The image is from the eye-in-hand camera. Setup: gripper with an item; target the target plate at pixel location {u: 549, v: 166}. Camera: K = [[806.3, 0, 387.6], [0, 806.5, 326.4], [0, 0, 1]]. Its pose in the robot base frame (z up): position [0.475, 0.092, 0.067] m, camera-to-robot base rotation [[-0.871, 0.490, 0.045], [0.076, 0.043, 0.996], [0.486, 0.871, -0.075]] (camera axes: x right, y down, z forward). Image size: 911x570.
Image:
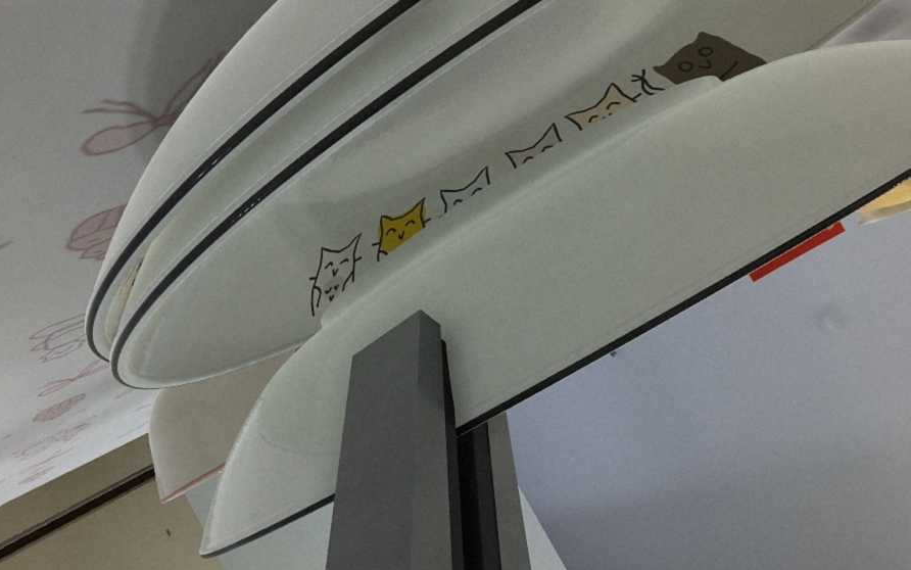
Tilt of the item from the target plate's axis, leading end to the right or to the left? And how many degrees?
1° left
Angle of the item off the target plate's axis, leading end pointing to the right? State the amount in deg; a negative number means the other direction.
-1
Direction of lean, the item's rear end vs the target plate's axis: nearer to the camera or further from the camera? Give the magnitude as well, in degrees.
0°
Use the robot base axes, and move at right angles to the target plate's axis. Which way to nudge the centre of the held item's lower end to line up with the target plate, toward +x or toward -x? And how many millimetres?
9.1 mm -x
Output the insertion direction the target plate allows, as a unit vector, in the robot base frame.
[0.00, 0.00, -1.00]
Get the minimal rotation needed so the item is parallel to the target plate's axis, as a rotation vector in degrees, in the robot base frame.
[-1, 1, 0]
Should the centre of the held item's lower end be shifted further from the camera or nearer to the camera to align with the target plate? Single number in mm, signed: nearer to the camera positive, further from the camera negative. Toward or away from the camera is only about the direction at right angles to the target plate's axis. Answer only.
17.5
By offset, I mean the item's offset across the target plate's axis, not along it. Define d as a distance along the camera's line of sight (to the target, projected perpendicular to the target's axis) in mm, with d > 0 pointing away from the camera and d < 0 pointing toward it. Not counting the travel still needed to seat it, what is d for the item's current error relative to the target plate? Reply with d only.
17.5
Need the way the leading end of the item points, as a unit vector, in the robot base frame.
[0.02, 0.01, -1.00]
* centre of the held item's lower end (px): (512, 214)
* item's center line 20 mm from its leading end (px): (555, 284)
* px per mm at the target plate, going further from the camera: 0.7
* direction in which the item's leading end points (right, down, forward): [-0.50, -0.86, 0.09]
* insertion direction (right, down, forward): [-0.49, -0.87, 0.07]
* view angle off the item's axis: 83°
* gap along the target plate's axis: 3.0 mm
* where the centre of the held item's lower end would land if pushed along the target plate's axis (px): (506, 204)
